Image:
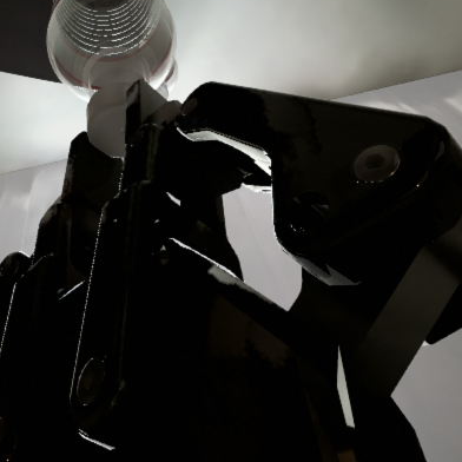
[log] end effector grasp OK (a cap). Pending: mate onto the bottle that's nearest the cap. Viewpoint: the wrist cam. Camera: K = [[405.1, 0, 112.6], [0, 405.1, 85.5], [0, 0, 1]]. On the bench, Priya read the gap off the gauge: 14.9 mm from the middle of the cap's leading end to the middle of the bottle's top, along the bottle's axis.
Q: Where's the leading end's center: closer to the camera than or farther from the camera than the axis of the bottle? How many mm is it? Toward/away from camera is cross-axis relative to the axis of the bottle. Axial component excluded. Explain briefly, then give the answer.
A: Leading end at (120, 112), bottle at (116, 78)
Gap along the axis ≈ 14.9 mm
Pushed straight on, it lands at (118, 92)
Its miss has a component of 14.4 px farther from the camera
Scale that way ≈ 2.02 px/mm
Offset = 14.4 / 2.02 = 7.1 mm
Answer: farther, 7.1 mm
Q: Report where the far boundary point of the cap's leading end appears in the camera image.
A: (124, 139)
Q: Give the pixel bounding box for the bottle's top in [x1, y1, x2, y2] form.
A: [82, 47, 150, 107]
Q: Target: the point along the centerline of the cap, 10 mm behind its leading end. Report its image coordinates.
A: (122, 127)
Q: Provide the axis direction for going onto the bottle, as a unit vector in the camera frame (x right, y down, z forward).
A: [-0.05, -0.51, 0.86]
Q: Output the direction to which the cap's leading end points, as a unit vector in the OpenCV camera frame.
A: [-0.05, -0.50, 0.87]
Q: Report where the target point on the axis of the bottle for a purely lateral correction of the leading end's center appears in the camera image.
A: (119, 97)
